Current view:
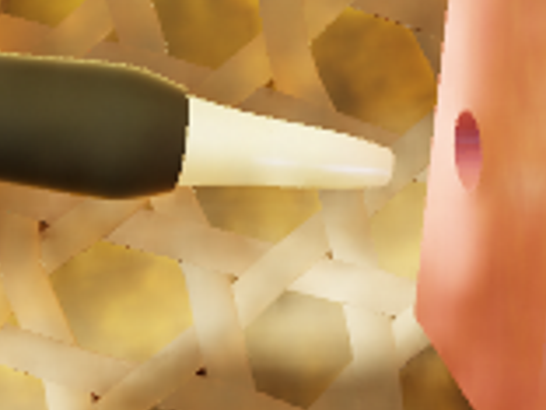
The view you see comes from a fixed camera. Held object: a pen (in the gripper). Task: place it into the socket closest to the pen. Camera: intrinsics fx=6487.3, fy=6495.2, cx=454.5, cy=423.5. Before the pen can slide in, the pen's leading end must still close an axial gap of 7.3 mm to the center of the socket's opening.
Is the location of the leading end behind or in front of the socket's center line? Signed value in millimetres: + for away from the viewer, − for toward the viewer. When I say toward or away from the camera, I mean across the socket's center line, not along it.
-1.9
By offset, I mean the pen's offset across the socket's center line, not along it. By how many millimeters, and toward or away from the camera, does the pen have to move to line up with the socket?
1.9 mm away from the camera.
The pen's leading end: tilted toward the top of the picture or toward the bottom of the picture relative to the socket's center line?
Down
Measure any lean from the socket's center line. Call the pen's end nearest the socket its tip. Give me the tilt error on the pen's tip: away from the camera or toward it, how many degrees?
Toward the camera, 6°
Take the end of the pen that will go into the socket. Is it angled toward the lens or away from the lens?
Toward the lens
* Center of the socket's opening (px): [467, 150]
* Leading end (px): [389, 167]
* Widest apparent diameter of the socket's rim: 83 px
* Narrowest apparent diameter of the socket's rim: 28 px
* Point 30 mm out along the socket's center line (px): [110, 173]
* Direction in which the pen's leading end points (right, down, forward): [0.97, 0.12, 0.22]
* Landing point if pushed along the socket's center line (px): [476, 162]
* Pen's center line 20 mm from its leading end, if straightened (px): [150, 183]
